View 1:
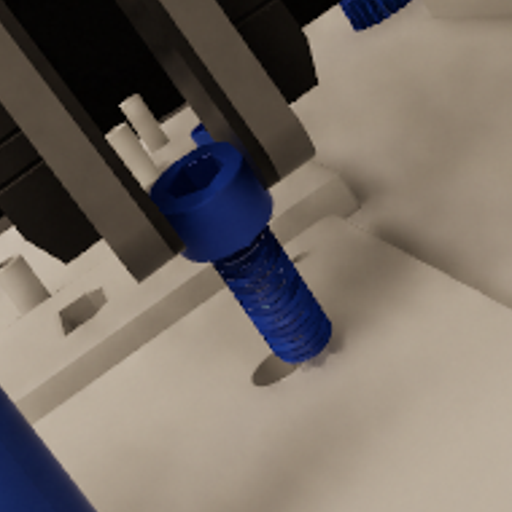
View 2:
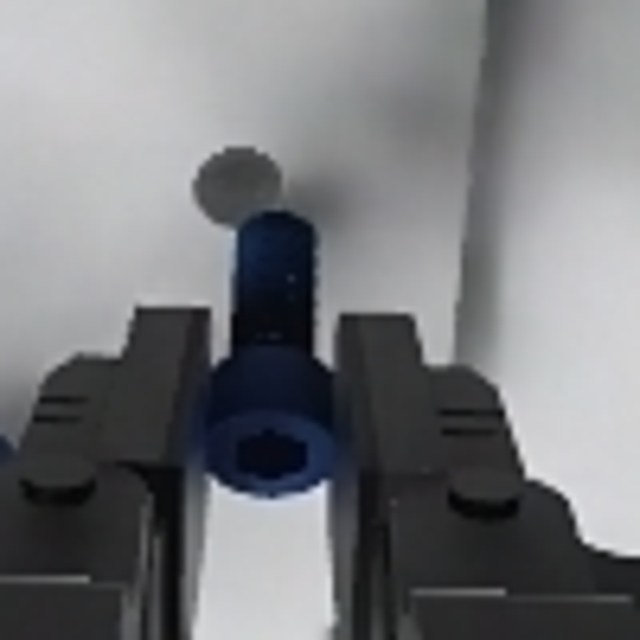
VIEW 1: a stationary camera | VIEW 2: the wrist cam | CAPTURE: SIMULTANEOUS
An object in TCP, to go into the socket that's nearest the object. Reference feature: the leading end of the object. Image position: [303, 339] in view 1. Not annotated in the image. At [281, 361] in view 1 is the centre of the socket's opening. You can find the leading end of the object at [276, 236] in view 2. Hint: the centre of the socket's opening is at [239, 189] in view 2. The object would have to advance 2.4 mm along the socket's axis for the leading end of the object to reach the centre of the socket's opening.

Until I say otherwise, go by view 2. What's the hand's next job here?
Swing the object's back end 15 deg toward the viewer, pivoting on its leading end. Shift the object 3.7 mm to the left and 4.1 mm toward the viewer. Then push it straight in.
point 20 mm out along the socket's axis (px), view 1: [198, 241]
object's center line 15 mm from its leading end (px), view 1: [248, 256]
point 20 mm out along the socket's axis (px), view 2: [236, 293]
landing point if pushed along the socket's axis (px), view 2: [276, 224]
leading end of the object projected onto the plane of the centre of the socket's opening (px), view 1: [313, 353]
